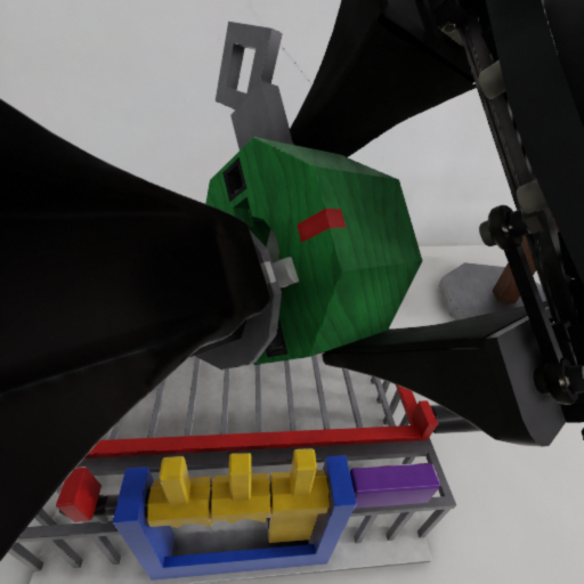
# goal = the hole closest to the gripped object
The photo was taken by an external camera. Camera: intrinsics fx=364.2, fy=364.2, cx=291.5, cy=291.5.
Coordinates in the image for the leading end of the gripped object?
(252, 286)

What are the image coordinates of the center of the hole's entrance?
(253, 257)

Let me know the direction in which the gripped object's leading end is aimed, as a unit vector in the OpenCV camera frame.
[0.57, -0.15, 0.81]

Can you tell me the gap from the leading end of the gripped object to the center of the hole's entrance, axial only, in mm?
4.8 mm

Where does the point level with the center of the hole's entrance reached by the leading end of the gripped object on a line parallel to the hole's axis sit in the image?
(264, 284)

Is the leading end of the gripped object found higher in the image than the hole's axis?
No

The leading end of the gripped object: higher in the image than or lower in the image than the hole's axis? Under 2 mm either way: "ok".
Lower

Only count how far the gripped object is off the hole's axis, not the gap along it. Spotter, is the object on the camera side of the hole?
Yes

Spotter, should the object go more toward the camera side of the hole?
No

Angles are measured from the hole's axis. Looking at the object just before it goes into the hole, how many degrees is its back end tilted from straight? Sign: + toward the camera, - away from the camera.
+12.2°
